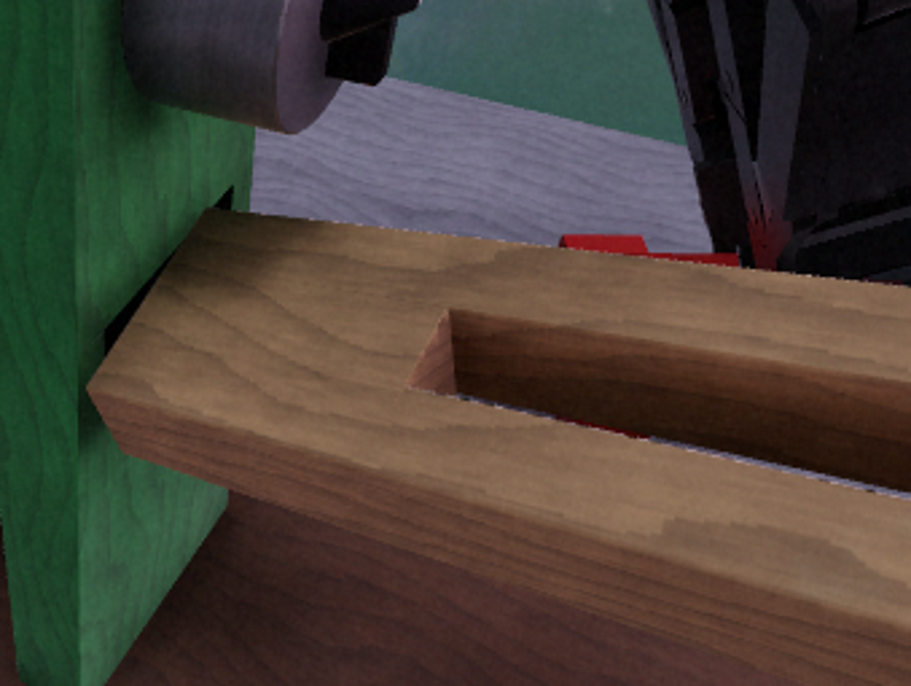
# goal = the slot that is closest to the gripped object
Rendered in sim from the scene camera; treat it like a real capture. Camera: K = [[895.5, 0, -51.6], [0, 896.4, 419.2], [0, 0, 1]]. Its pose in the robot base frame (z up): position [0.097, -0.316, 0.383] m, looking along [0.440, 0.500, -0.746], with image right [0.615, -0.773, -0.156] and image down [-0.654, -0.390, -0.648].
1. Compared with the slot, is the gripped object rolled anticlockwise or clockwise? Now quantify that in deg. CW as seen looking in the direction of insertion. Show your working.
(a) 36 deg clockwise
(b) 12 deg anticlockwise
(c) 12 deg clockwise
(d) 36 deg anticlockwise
Across its leading end, its midline runs from (100, 422) to (217, 242)
Matched to the slot, that would run from (93, 405) to (222, 261)
So it's rolled about 12° anticlockwise
Answer: b

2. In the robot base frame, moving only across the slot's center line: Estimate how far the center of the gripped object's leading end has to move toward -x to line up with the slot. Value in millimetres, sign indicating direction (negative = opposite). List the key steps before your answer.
Move toward the bottom of the picture ≈ -4.5 mm, along [-0.73, 0.00, -0.69]
Move further from the camera ≈ 4.9 mm, along [0.69, 0.00, -0.73]
x: -4.5 × -0.73 + 4.9 × 0.69 = 6.7 mm
Answer: -6.7

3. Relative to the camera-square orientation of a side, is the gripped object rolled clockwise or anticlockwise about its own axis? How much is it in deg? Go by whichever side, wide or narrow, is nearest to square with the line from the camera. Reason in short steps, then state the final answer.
Across its leading end, its midline runs from (100, 422) to (217, 242)
Square to the camera, that would run from (132, 443) to (191, 209)
So it's rolled about 34° clockwise
Answer: clockwise, 34 deg

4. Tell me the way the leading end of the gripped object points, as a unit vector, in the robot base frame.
[0.03, 0.98, -0.22]

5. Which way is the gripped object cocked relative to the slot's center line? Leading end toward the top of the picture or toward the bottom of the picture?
down

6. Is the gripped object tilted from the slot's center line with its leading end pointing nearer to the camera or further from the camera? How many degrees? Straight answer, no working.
further, 10 deg

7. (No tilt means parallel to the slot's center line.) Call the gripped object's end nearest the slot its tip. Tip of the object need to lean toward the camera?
Yes

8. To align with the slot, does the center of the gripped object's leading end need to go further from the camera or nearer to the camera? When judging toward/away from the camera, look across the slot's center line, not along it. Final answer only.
further

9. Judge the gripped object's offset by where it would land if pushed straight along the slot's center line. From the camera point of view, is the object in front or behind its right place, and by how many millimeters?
In front, 4.9 mm

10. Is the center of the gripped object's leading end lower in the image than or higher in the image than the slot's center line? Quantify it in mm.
lower, 4.5 mm

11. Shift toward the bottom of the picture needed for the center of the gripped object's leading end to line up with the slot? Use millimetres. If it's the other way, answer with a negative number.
-4.5

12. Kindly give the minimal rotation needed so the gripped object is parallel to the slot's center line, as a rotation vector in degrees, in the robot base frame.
[13, 0, 2]

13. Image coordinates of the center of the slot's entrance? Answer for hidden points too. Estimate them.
(172, 298)

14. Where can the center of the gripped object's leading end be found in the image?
(161, 329)

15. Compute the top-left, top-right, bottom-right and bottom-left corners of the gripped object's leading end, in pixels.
(204, 203), (229, 279), (119, 454), (80, 387)

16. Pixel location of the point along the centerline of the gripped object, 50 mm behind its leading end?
(568, 419)

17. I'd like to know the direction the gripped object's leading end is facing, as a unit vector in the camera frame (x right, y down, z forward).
[-0.70, -0.26, 0.66]

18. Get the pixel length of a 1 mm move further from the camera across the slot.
2.4

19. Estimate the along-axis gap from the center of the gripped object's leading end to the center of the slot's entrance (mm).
2.1 mm

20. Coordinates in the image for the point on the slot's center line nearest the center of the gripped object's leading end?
(184, 303)

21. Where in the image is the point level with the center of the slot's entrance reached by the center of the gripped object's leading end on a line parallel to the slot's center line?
(148, 324)
